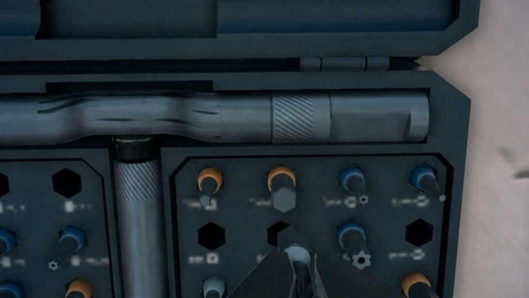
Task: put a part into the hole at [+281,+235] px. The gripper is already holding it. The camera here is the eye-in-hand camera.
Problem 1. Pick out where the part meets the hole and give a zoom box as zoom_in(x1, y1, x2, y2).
zoom_in(210, 98, 410, 298)
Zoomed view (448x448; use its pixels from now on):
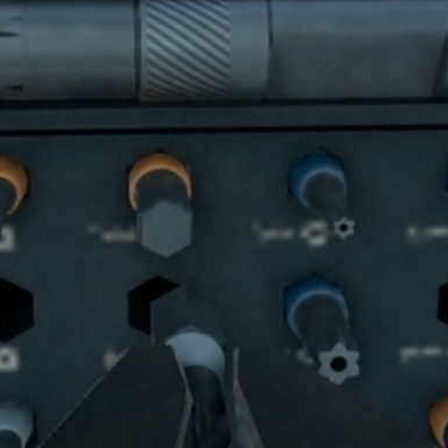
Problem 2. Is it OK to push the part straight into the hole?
No. Move the part 2.4 mm left and 7.5 mm away from the camera. Then push it straight in.
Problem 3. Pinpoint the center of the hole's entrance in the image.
(159, 307)
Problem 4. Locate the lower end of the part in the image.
(183, 316)
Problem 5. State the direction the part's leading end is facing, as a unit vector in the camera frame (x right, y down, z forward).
[-0.02, -0.27, 0.96]
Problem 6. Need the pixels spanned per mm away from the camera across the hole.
8.0
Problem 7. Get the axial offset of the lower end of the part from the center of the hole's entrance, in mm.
19.2 mm
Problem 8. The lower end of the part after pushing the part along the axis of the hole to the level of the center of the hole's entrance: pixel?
(171, 244)
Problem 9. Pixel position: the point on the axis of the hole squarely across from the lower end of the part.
(168, 387)
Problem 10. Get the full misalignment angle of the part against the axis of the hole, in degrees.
1°
